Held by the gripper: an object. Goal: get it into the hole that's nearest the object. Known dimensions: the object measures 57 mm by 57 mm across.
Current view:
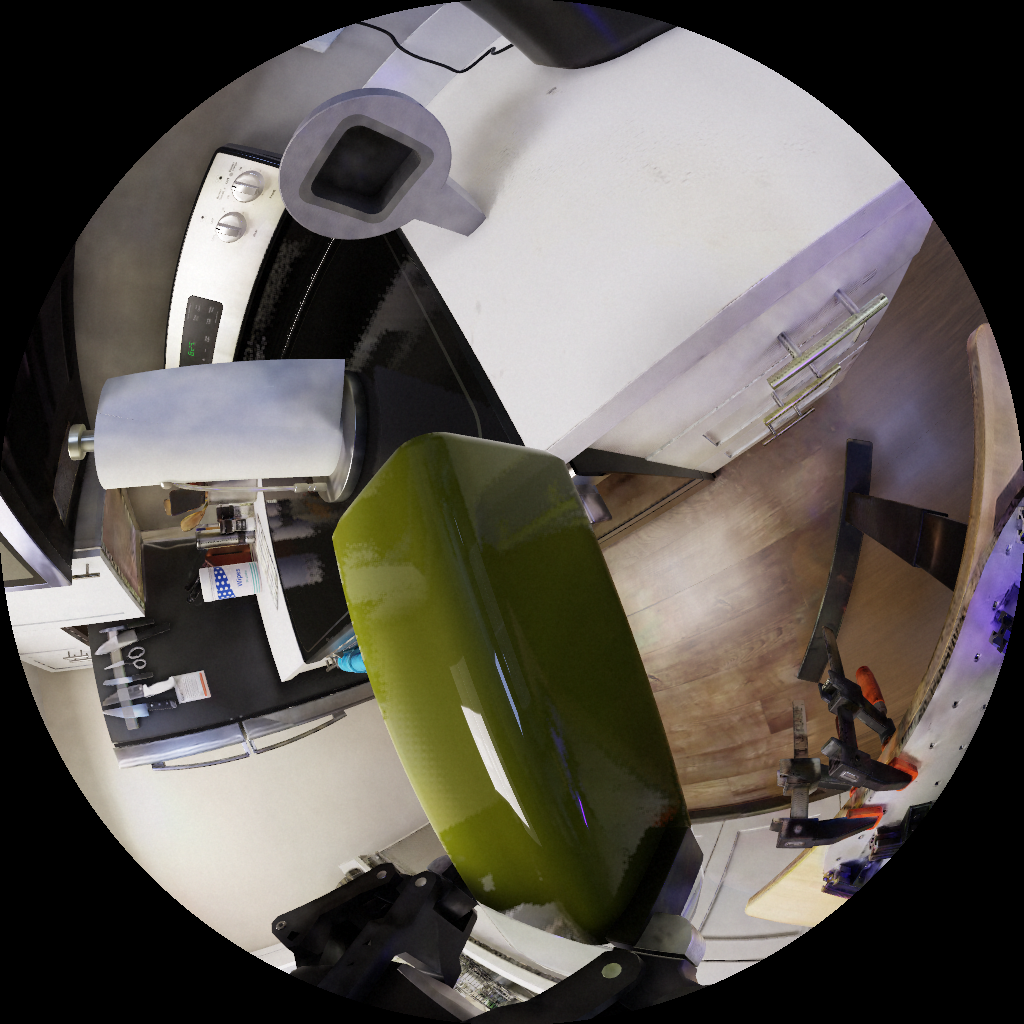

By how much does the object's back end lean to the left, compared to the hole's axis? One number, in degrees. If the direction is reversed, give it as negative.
0.3
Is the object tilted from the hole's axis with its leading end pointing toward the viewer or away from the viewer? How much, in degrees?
away, 4.0°
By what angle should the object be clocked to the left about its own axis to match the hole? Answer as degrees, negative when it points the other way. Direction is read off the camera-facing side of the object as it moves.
0.7
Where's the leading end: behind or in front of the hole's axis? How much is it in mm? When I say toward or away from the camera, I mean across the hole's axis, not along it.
behind, 4 mm
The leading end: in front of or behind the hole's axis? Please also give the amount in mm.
behind, 4 mm
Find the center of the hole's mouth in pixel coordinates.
[365, 171]
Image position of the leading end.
[444, 490]
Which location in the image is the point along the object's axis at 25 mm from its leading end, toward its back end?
[469, 571]
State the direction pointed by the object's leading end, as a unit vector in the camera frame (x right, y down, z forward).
[-0.33, -0.91, 0.26]
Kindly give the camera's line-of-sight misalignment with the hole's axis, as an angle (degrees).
19.4°
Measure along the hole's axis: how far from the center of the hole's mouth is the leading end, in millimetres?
240 mm
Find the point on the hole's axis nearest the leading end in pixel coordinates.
[442, 486]
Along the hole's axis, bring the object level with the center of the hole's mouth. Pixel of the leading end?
[366, 175]
